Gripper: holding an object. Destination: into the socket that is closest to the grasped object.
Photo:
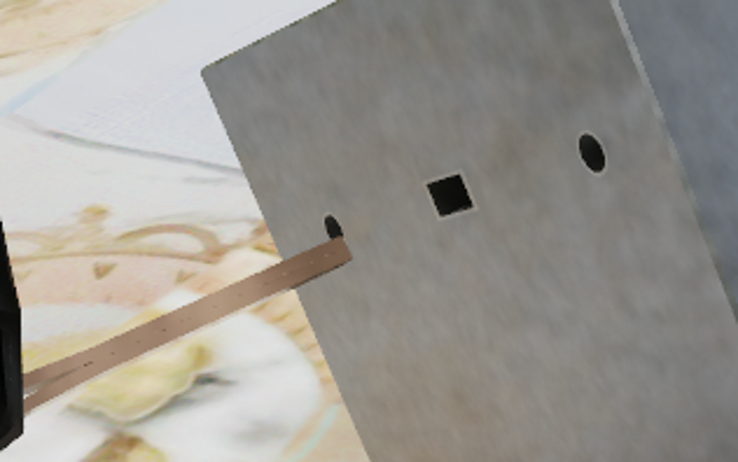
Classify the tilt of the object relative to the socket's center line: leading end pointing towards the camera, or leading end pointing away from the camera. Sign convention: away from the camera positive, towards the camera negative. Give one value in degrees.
-1.0
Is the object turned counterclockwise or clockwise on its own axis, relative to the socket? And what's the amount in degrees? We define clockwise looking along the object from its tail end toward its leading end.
Counterclockwise, 8.1°
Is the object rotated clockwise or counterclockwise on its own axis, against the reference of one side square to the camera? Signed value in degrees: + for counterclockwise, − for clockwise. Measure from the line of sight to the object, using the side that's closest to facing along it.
4.2
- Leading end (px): (341, 250)
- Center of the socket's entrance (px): (449, 195)
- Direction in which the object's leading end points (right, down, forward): [0.73, -0.43, 0.54]
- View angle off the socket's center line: 60.9°
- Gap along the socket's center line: 13.1 mm
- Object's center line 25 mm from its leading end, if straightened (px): (110, 351)
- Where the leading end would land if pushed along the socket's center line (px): (450, 203)
